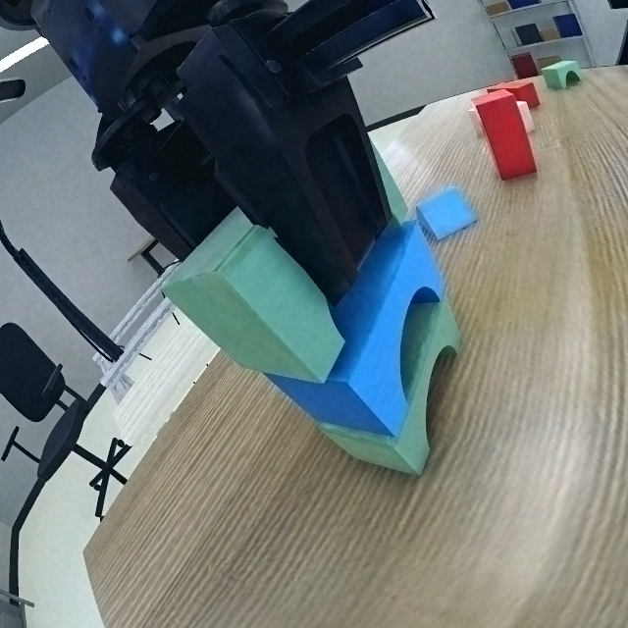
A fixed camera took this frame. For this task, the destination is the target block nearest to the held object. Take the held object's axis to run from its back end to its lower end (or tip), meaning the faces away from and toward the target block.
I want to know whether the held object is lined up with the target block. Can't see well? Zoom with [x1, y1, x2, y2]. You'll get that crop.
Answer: [180, 120, 480, 420]
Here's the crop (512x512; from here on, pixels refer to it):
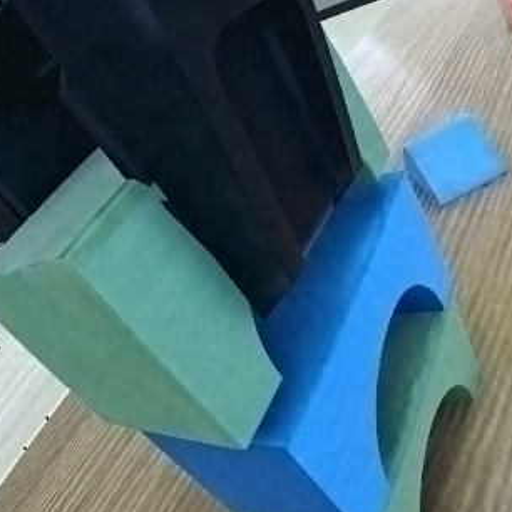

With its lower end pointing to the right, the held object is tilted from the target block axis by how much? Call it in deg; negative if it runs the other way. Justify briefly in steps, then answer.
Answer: Lower end at (261, 276)
10 mm back along its center line: (227, 230)
If it were straight, that would be at (227, 229)
The difference has a component of 1.0 px to the left
At about 6.62 px/mm, that's 1.0 / 6.62 = 0.2 mm
Its back end leans asin(0.2 / 10) = 1° that way, so its lower end points to the right
=> 1

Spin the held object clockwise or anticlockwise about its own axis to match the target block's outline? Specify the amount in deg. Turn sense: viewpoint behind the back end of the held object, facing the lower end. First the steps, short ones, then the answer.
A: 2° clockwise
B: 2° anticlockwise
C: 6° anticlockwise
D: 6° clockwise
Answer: Across its lower end, its midline runs from (165, 437) to (325, 168)
Matched to the target block, that would run from (170, 438) to (321, 169)
So it's rolled about 2° clockwise
=> B
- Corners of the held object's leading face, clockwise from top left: (267, 183), (393, 152), (247, 452), (106, 425)
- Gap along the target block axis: 3.2 mm
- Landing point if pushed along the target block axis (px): (271, 291)
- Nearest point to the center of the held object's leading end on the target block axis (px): (272, 269)
